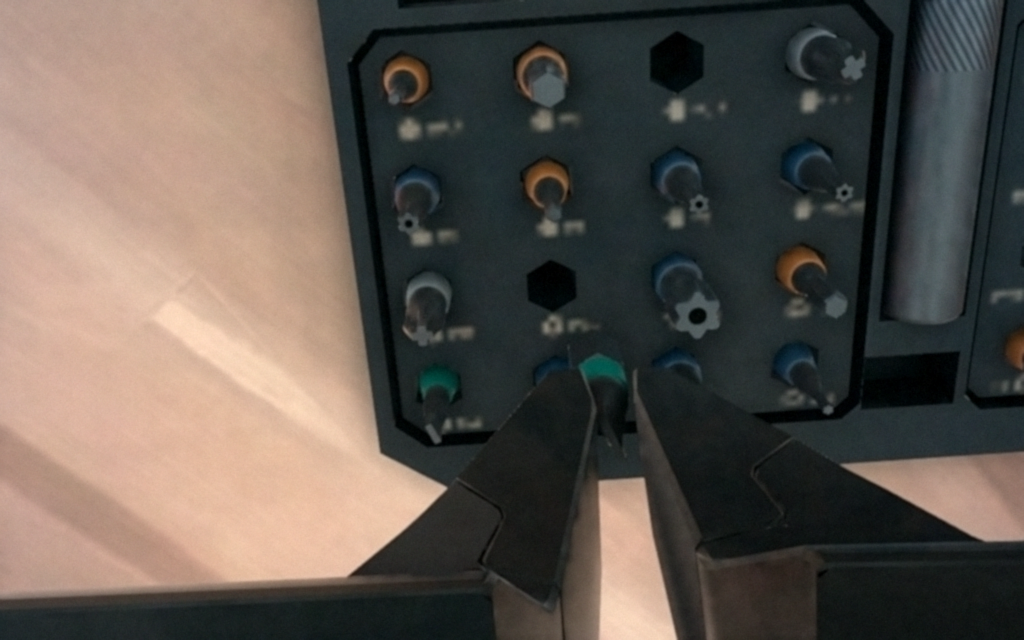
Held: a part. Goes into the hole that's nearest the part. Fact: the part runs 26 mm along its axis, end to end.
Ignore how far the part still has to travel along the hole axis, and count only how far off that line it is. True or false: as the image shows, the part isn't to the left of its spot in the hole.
True

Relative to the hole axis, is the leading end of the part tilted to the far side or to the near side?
far side

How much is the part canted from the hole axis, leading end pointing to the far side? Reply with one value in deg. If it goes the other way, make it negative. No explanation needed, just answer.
4

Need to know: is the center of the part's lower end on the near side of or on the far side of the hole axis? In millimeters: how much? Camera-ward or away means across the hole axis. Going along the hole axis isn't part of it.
far side, 5.4 mm

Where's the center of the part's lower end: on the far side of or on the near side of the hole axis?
far side

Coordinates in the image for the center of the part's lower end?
(592, 353)

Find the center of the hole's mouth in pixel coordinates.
(551, 286)

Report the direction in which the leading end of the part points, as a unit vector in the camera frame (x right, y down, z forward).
[0.00, -0.33, 0.95]

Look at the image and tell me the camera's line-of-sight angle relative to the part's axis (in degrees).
22 deg

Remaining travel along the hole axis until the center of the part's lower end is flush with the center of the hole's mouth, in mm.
13.4 mm

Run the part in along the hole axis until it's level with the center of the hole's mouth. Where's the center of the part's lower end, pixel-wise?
(582, 314)

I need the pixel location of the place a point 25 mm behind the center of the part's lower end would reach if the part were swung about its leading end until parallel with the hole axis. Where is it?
(616, 450)

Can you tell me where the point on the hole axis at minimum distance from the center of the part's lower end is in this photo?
(558, 322)

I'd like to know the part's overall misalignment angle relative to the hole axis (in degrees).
4 deg
